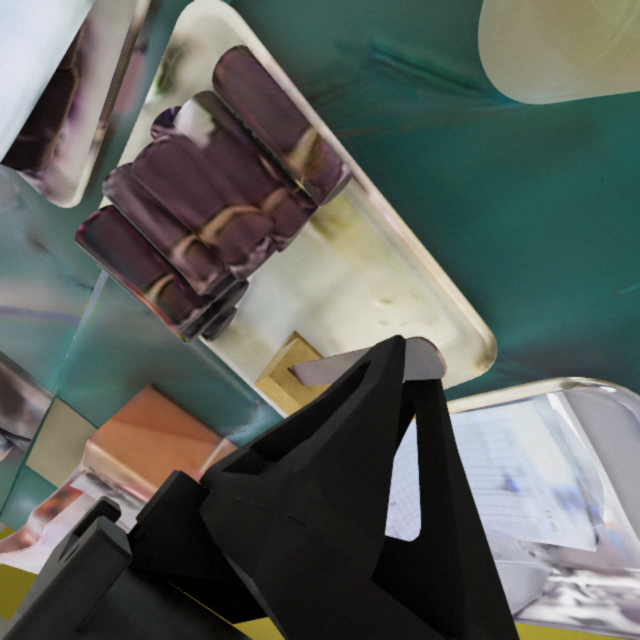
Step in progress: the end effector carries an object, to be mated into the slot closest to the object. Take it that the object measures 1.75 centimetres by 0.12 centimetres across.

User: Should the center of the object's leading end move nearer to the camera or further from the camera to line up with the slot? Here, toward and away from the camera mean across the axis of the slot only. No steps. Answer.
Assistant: Further

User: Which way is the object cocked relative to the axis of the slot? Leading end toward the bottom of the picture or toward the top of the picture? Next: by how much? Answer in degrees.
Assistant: Up, 6°

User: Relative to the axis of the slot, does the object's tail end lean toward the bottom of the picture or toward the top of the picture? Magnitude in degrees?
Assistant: Down, 6°

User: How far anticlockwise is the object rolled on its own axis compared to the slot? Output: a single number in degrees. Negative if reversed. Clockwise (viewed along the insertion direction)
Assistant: -17

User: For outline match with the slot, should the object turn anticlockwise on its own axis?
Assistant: Yes

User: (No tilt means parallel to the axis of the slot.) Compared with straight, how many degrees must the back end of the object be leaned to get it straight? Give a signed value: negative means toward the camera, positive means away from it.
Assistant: +10°

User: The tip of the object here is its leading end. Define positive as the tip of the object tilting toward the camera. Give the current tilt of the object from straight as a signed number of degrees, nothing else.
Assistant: -10

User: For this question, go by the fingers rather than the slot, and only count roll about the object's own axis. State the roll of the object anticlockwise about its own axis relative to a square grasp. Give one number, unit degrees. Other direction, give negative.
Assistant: -18

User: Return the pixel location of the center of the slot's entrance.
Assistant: [296, 376]

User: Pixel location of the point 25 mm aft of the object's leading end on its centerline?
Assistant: [307, 374]

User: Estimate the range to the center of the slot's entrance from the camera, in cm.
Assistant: 25.6 cm

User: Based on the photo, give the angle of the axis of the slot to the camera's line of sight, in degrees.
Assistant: 29°

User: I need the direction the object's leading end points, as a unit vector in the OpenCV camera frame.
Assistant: [-0.40, 0.20, 0.89]

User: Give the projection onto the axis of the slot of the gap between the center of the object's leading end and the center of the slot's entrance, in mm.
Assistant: 8 mm

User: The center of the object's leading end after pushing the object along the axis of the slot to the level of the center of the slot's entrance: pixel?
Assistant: [290, 378]

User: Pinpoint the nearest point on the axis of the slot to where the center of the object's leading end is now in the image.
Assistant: [301, 374]

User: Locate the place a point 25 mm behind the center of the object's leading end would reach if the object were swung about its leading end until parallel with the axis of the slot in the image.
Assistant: [311, 368]
